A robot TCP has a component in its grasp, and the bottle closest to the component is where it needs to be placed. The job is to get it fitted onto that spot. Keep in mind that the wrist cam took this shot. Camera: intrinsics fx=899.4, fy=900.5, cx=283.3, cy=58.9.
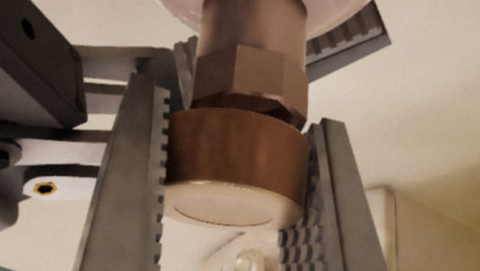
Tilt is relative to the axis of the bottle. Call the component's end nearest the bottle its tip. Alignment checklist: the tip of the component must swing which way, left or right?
left

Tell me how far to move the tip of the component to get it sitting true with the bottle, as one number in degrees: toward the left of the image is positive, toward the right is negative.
2°

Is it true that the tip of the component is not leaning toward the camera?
No

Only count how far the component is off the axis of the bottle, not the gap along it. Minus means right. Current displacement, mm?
2 mm
